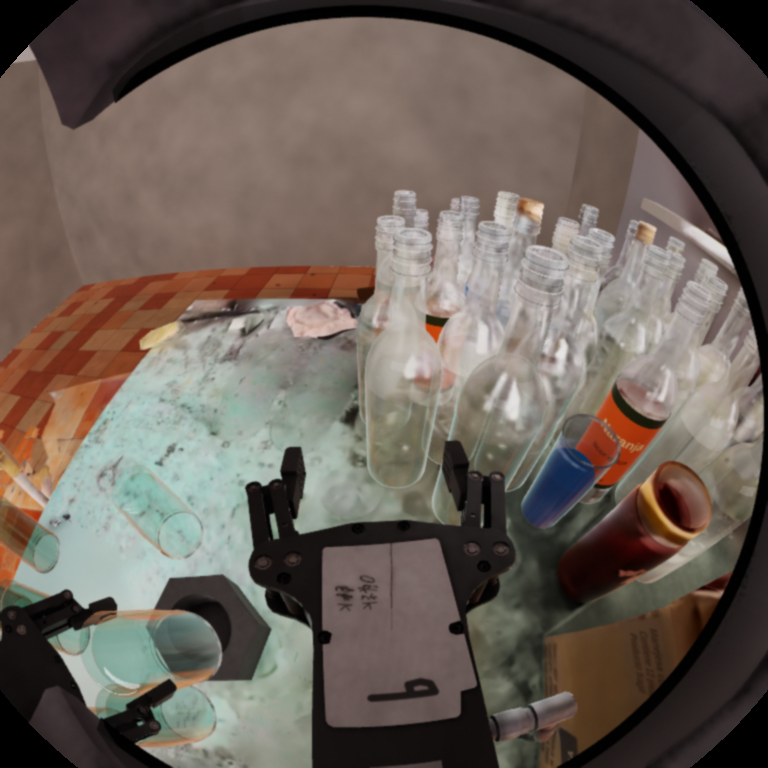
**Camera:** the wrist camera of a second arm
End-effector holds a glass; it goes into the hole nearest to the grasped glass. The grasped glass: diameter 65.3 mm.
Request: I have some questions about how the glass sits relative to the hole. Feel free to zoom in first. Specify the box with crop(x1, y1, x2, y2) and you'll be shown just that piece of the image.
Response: crop(50, 510, 280, 740)
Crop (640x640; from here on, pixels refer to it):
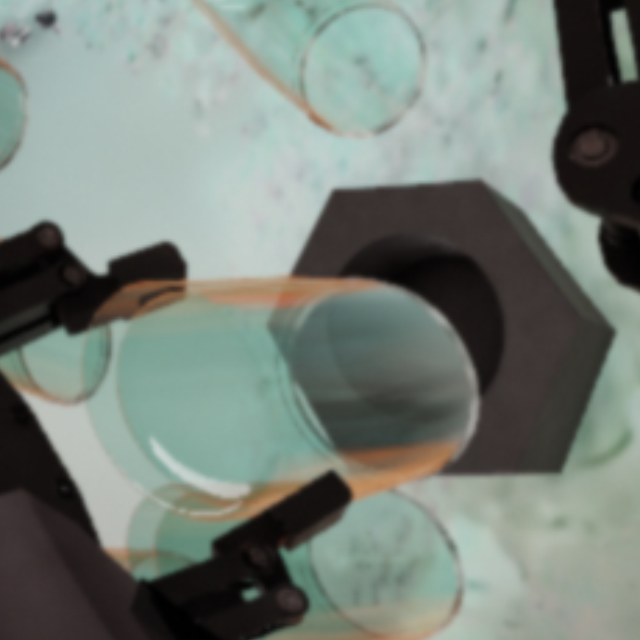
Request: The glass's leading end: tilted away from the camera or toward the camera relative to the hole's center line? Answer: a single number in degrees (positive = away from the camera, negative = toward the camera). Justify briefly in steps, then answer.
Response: Leading end at (380, 380)
50 mm back along its center line: (303, 390)
If it were straight, that would be at (290, 356)
The difference has a component of 16.8 px toward the camera
At about 3.31 px/mm, that's 16.8 / 3.31 = 5.1 mm
Its tail end leans asin(5.1 / 50) = 6° that way, so its leading end points away from the camera
Answer: +6
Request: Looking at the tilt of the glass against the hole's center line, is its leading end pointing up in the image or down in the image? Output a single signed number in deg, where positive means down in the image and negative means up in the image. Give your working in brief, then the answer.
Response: Leading end at (380, 380)
50 mm back along its center line: (303, 390)
If it were straight, that would be at (290, 356)
The difference has a component of 28.6 px down in the image
At about 3.51 px/mm, that's 28.6 / 3.51 = 8.1 mm
Its tail end leans asin(8.1 / 50) = 9° that way, so its leading end points up in the image
Answer: -9
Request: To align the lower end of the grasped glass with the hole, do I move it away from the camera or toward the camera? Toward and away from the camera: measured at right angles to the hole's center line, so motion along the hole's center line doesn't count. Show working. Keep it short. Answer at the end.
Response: Leading end at (380, 380), hole at (411, 326)
Gap along the axis ≈ 24.8 mm
Pushed straight in, it lands at (416, 388)
Its miss has a component of 15.6 px toward the camera
Scale that way ≈ 2.76 px/mm
Offset = 15.6 / 2.76 = 5.7 mm
Answer: Away
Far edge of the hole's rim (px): (328, 300)
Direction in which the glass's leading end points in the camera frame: [-0.12, 0.61, 0.78]
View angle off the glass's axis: 25°
